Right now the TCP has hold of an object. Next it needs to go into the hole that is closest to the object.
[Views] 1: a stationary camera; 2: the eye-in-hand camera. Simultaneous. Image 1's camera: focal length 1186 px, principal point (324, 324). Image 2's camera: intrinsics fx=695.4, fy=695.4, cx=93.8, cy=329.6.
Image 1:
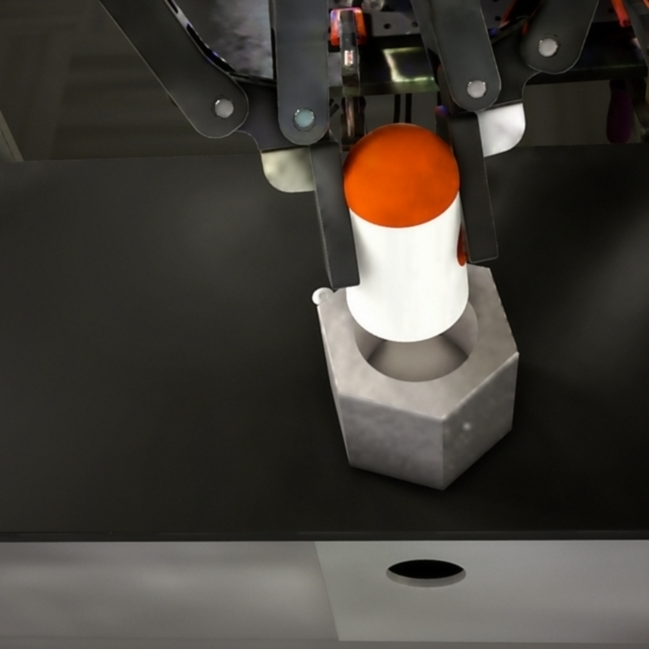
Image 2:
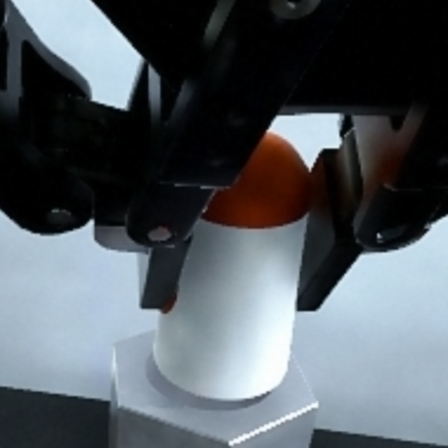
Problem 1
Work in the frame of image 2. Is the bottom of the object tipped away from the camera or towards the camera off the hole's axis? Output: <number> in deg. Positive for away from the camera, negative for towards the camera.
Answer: 4
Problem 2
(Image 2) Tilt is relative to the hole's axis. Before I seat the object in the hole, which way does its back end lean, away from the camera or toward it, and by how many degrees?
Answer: Toward the camera, by 4 degrees.
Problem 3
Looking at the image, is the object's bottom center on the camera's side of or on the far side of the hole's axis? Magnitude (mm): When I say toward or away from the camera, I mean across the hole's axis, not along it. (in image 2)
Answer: camera's side, 5.9 mm
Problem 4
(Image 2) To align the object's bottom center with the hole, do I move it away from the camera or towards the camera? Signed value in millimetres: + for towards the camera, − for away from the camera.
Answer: -5.9
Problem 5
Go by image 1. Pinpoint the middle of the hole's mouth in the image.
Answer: (415, 328)
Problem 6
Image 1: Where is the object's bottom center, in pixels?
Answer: (407, 294)
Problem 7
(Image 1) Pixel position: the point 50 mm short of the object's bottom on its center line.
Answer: (399, 168)
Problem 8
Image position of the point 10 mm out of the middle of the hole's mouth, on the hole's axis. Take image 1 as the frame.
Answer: (414, 308)
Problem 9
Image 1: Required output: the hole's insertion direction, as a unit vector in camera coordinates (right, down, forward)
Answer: [0.09, 0.53, 0.84]
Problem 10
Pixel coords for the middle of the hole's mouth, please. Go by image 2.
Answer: (209, 371)
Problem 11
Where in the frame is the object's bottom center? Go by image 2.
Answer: (219, 358)
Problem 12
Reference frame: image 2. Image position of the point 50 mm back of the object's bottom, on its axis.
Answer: (245, 174)
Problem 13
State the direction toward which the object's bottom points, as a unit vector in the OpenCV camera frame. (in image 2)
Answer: [-0.01, 0.81, 0.59]
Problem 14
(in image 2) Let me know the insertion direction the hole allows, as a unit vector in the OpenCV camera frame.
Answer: [-0.01, 0.85, 0.53]
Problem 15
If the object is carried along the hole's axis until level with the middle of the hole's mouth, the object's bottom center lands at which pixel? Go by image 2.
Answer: (215, 384)
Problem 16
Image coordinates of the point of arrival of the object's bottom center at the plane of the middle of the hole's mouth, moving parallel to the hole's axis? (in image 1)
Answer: (408, 310)
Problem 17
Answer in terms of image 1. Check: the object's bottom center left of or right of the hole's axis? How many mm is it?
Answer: left, 1.9 mm
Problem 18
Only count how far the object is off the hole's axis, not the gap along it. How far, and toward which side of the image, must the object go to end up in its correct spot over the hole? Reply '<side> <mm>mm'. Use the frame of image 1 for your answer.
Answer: right 1.9mm
